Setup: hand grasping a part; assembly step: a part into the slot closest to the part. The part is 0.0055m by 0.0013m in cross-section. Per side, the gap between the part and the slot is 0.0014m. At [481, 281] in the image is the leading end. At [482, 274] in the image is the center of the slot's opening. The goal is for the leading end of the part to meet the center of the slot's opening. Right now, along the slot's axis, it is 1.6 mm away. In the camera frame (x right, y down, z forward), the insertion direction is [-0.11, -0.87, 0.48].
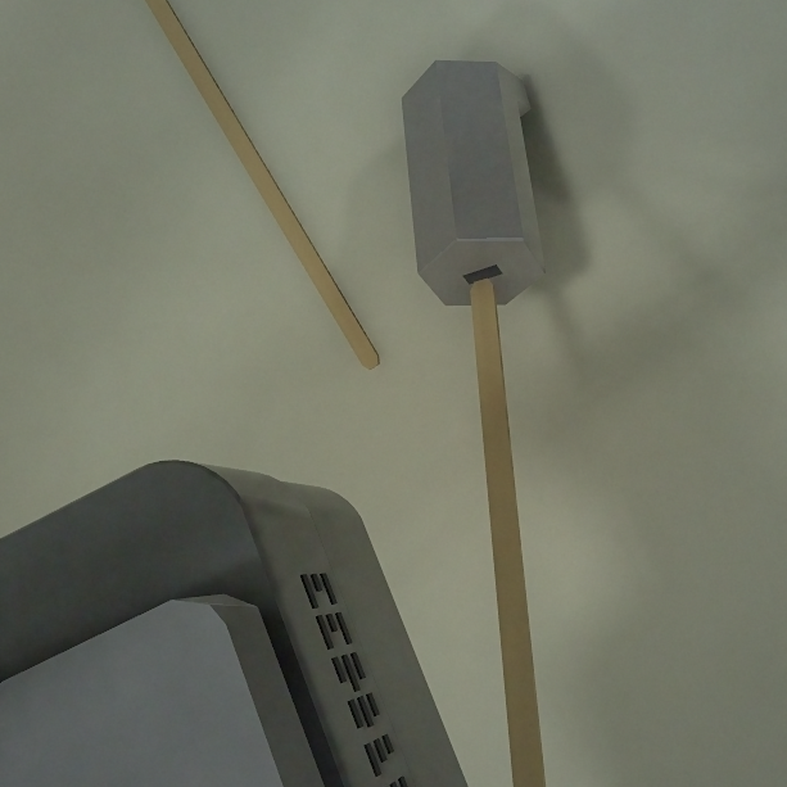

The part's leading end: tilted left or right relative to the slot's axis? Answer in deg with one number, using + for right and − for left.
2
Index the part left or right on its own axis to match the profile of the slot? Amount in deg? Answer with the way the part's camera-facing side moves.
0 degrees
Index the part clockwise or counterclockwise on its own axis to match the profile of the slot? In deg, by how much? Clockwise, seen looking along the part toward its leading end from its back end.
0 degrees
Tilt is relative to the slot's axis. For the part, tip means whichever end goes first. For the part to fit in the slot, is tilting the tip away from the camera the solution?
No
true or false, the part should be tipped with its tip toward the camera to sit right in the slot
true
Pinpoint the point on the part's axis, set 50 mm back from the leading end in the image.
[500, 481]
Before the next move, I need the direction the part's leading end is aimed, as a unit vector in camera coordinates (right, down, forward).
[-0.08, -0.85, 0.52]
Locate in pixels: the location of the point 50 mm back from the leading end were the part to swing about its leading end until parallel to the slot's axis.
[508, 484]
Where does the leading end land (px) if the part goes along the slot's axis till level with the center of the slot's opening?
[481, 276]
